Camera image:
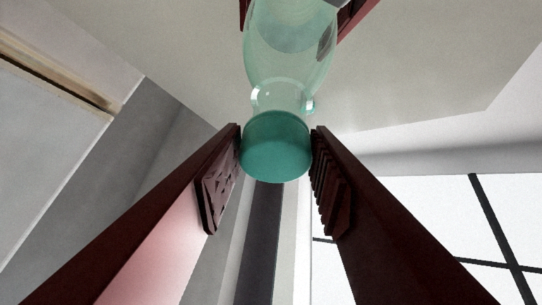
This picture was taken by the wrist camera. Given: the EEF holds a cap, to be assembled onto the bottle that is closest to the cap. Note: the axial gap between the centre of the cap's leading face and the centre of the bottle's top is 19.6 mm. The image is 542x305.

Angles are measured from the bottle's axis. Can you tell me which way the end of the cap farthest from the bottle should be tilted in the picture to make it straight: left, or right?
Left
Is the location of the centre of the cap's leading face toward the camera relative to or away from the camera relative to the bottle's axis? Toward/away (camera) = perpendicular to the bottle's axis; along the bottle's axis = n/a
Away
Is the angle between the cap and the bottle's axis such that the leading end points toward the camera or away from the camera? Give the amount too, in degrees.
Away, 15.4°
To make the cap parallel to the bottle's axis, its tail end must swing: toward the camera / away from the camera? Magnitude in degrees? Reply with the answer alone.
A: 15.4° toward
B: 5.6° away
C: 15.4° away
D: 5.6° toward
C
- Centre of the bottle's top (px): (281, 105)
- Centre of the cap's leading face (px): (275, 138)
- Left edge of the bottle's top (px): (250, 101)
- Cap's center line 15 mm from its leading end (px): (274, 161)
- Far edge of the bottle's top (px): (278, 124)
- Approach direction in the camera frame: [0.12, -0.89, 0.44]
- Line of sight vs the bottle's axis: 47.0°
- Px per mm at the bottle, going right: 1.8
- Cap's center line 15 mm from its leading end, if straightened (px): (272, 165)
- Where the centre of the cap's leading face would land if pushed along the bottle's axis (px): (279, 108)
